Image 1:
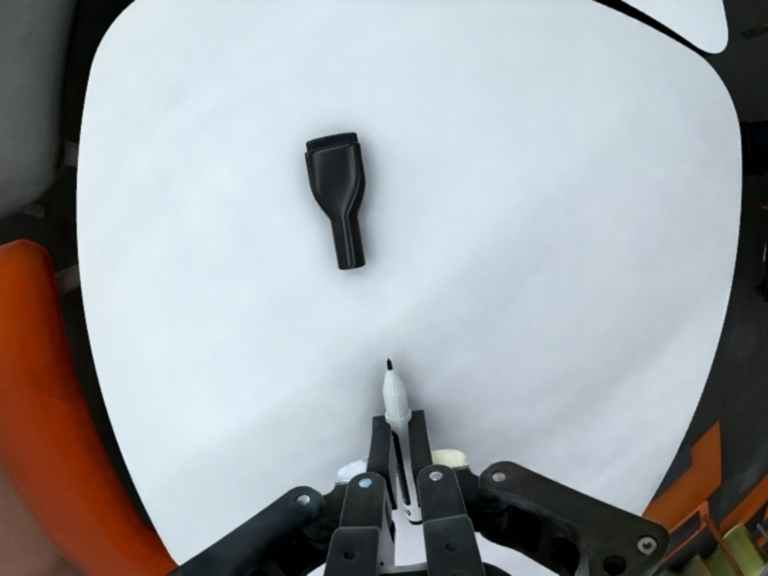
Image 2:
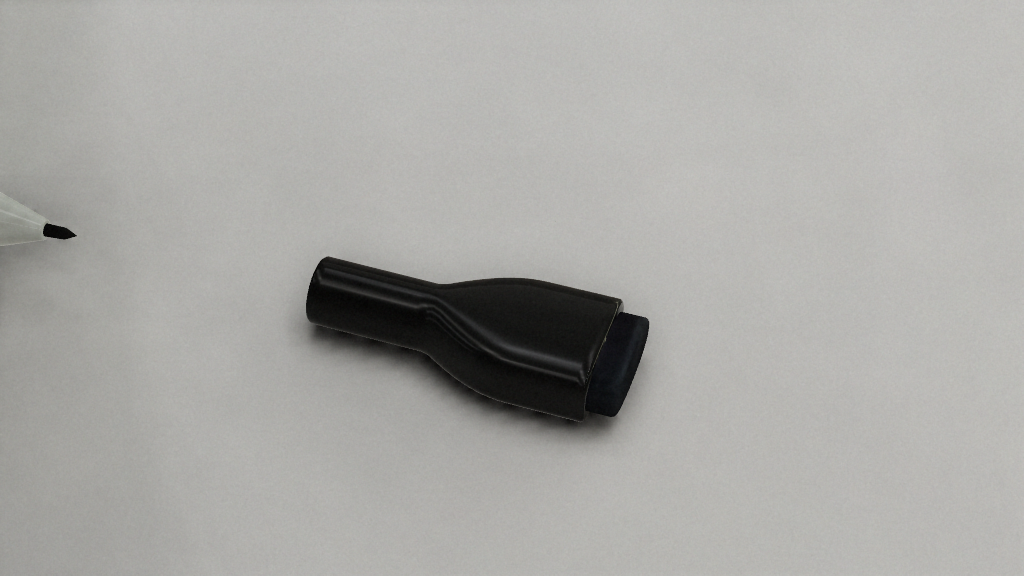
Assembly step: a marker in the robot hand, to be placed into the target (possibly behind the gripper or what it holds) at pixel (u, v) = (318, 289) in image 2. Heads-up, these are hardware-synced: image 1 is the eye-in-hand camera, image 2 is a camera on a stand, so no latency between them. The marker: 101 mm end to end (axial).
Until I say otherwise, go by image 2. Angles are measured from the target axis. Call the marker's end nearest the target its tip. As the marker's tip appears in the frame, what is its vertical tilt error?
Tip tilted up

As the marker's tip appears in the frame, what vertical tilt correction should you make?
Tip tilted down

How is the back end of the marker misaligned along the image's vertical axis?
Tilted down

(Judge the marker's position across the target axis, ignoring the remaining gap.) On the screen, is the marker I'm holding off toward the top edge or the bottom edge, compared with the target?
bottom

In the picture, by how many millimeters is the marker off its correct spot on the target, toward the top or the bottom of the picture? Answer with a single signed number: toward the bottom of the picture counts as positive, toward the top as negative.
+1.0 mm

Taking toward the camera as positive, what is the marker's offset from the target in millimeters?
10.4 mm

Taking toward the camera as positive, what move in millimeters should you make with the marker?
-10.4 mm

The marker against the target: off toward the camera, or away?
toward the camera
